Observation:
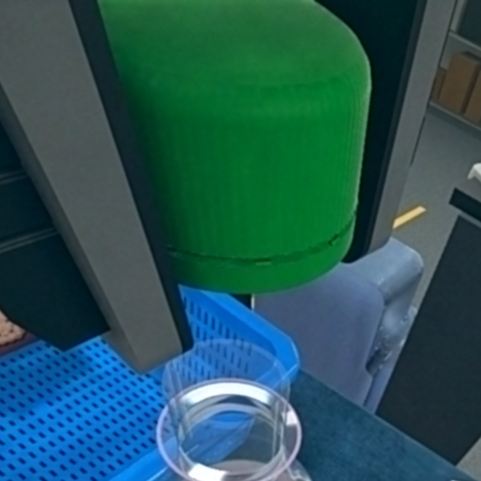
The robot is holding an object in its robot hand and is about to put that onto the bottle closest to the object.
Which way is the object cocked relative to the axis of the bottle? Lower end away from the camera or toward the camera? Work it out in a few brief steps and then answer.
If it were straight, the object would be seen about 64° from end-on
It's seen about 60° from end-on
Its top leans 64 - 60 = 4° toward the camera, so its lower end points away from the camera
Answer: away

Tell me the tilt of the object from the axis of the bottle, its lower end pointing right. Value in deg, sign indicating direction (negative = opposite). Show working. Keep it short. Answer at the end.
Lower end at (234, 213)
10 mm back along its center line: (222, 113)
If it were straight, that would be at (231, 112)
The difference has a component of 8.6 px left
At about 10.26 px/mm, that's 8.6 / 10.26 = 0.8 mm
Its top leans asin(0.8 / 10) = 5° that way, so its lower end points right
Answer: 5

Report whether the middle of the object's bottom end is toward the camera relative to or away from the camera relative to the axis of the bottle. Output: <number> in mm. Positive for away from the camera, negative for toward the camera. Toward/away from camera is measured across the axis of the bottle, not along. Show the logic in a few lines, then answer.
Lower end at (234, 213), bottle at (229, 380)
Gap along the axis ≈ 33.9 mm
Pushed straight on, it lands at (241, 393)
Its miss has a component of 12.2 px toward the camera
Scale that way ≈ 3.68 px/mm
Offset = 12.2 / 3.68 = 3.3 mm
Answer: -3.3
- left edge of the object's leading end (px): (100, 204)
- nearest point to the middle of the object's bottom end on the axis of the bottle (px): (215, 197)
